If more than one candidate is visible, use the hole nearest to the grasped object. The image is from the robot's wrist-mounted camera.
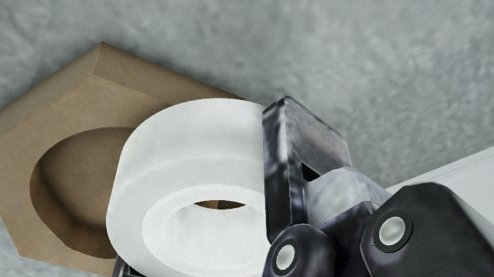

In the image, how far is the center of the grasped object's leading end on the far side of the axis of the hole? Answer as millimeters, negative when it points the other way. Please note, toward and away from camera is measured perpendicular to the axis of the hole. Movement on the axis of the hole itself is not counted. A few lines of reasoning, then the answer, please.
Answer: Leading end at (218, 179), hole at (124, 201)
Gap along the axis ≈ 8.2 mm
Pushed straight in, it lands at (217, 159)
Its miss has a component of 46.0 px toward the camera
Scale that way ≈ 2.53 px/mm
Offset = 46.0 / 2.53 = 18.2 mm
So: -18.2

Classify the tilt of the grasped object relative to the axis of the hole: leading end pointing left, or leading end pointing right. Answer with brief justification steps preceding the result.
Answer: Leading end at (218, 179)
10 mm back along its center line: (217, 207)
If it were straight, that would be at (220, 206)
The difference has a component of 2.7 px left
At about 3.95 px/mm, that's 2.7 / 3.95 = 0.7 mm
Its tail end leans asin(0.7 / 10) = 4° that way, so its leading end points right
So: Right

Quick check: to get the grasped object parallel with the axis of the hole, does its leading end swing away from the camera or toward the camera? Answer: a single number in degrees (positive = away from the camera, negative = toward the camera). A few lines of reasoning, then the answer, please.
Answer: Leading end at (218, 179)
10 mm back along its center line: (217, 207)
If it were straight, that would be at (220, 206)
The difference has a component of 1.6 px away from the camera
At about 2.77 px/mm, that's 1.6 / 2.77 = 0.6 mm
Its tail end leans asin(0.6 / 10) = 3° that way, so its leading end points toward the camera
So: 3

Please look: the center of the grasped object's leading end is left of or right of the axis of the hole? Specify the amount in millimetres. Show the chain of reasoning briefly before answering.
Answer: Leading end at (218, 179), hole at (124, 201)
Gap along the axis ≈ 8.2 mm
Pushed straight in, it lands at (217, 159)
Its miss has a component of 90.8 px right
Scale that way ≈ 3.52 px/mm
Offset = 90.8 / 3.52 = 25.8 mm
So: Right, 25.8 mm

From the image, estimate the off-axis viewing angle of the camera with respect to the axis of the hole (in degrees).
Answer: 46°

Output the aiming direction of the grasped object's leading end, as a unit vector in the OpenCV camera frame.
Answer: [0.00, -0.69, 0.72]

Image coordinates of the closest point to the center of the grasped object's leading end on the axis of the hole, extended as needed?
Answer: (121, 222)
